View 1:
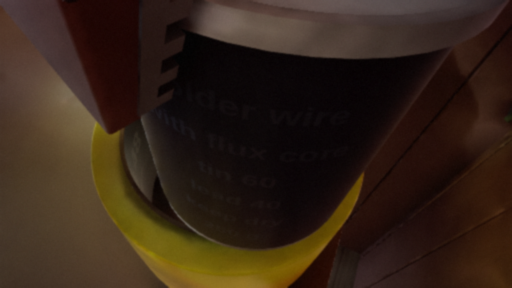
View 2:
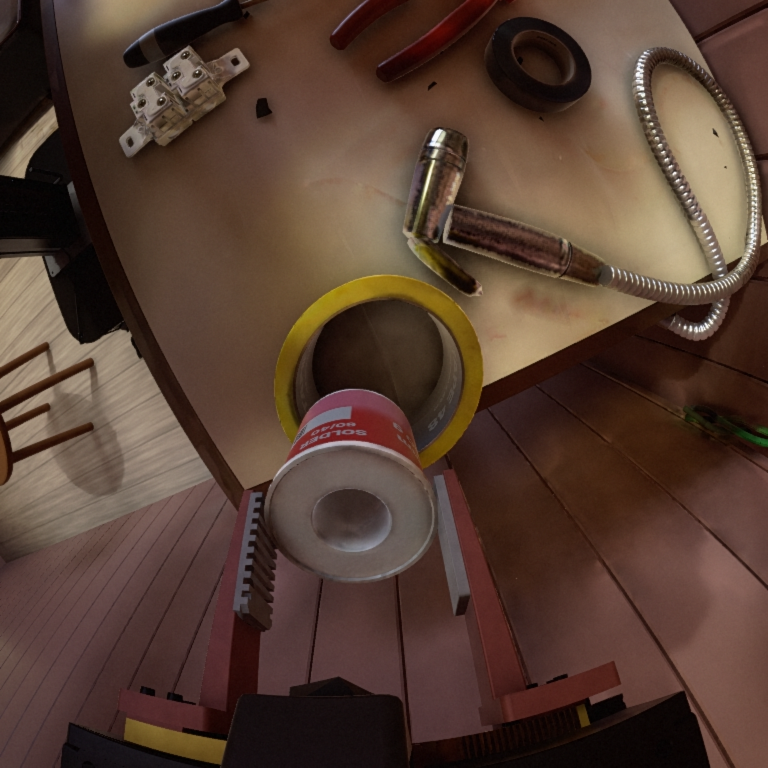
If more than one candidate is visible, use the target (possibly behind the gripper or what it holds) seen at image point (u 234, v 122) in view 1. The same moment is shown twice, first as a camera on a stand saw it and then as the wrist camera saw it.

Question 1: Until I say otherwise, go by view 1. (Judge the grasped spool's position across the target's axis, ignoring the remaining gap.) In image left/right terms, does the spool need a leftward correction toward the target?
Yes

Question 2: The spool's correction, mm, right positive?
-7 mm

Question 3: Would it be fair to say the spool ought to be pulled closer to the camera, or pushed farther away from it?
pushed

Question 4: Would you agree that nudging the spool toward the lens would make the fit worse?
Yes

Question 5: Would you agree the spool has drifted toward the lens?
Yes
